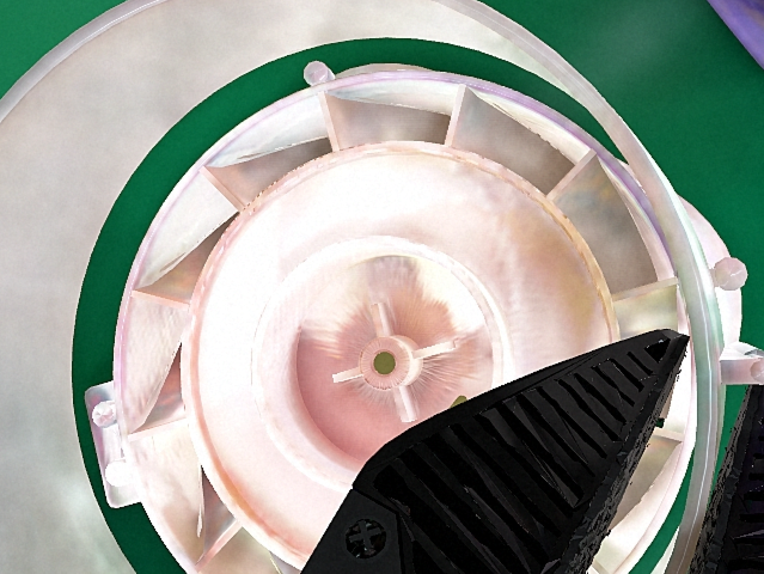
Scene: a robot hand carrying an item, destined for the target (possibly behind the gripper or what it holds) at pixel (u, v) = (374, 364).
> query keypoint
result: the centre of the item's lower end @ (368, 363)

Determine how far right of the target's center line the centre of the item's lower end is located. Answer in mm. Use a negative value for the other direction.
1
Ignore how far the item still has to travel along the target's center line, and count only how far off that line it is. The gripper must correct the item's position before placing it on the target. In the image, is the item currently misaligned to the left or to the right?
To the right
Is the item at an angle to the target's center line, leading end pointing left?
no
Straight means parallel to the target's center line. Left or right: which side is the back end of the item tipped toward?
Left
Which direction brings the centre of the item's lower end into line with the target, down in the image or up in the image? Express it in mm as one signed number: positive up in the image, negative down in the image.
0
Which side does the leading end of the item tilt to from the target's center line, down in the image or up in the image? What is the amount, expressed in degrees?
up, 1°
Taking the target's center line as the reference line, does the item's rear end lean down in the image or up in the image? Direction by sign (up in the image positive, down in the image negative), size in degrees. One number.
-1
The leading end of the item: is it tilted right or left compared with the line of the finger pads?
left
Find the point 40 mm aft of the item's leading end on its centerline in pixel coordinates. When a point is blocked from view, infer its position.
(287, 379)
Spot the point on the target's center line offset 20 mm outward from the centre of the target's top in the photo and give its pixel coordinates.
(348, 368)
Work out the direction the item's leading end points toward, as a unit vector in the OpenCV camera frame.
[0.21, 0.08, 0.97]
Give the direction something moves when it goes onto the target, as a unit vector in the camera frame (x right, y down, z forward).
[0.15, 0.11, 0.98]
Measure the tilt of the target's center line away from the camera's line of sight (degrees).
13°
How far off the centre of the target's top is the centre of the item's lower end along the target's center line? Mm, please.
Can't tell exactly from nearly end-on: roughly 0 to 10 mm. A side view would settle it.
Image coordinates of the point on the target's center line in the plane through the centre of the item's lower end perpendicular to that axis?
(365, 365)
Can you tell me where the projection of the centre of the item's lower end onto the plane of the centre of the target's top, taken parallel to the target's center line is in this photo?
(377, 362)
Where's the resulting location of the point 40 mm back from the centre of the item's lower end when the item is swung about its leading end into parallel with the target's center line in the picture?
(305, 372)
